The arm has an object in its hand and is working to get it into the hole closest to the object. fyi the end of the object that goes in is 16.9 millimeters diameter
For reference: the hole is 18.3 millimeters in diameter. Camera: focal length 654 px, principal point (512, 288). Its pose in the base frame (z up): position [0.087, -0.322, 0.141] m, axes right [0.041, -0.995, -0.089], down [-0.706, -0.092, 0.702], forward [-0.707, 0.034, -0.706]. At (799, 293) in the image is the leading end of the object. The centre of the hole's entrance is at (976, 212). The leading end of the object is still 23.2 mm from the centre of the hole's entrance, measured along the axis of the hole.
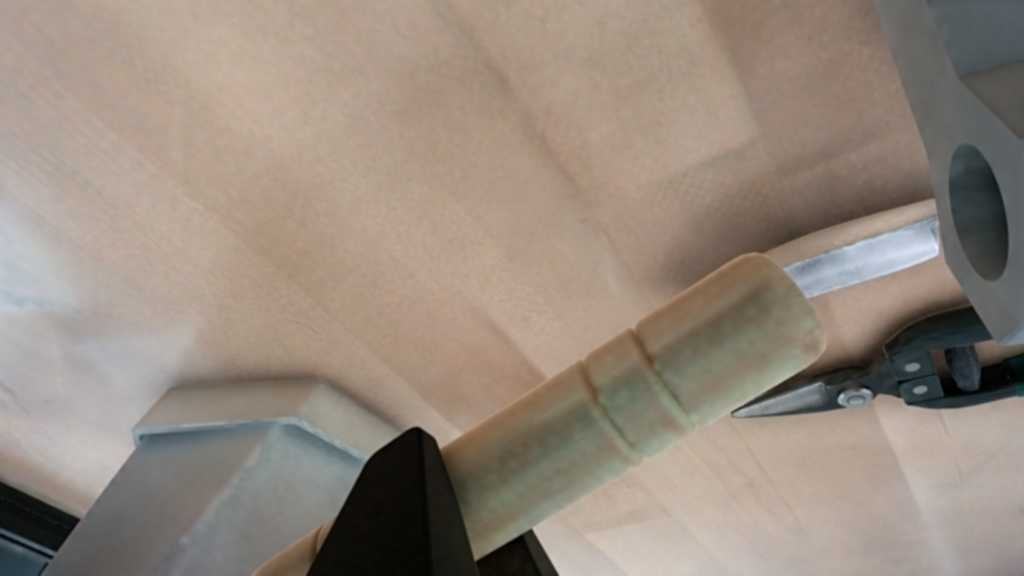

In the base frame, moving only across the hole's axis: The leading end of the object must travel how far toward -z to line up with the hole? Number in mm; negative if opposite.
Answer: 8
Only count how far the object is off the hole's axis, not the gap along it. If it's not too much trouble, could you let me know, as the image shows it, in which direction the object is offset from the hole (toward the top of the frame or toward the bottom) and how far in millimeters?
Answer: Toward the bottom of the frame, 6 mm
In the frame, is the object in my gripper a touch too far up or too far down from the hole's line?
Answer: down
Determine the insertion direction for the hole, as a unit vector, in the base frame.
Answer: [0.39, -0.92, 0.00]
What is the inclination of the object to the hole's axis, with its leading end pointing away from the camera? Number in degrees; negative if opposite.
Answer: 2
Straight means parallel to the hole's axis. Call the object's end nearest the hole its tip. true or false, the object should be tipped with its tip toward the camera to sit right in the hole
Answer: true
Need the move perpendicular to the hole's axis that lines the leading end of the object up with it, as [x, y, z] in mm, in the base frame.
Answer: [0.3, 0.1, -8.2]
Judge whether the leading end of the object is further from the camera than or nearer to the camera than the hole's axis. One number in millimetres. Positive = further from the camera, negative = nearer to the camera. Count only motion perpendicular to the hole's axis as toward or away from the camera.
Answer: -6
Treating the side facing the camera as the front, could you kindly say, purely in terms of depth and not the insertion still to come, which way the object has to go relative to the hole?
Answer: Toward the back
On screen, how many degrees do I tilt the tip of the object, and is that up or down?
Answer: 23°, down
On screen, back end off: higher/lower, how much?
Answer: Lower, 23°
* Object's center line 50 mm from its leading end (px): (500, 477)
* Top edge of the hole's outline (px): (960, 144)
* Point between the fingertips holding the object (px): (433, 480)
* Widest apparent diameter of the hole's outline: 141 px
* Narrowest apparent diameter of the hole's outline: 53 px
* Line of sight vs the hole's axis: 72°
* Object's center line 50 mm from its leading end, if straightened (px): (458, 354)
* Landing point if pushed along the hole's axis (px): (1003, 256)
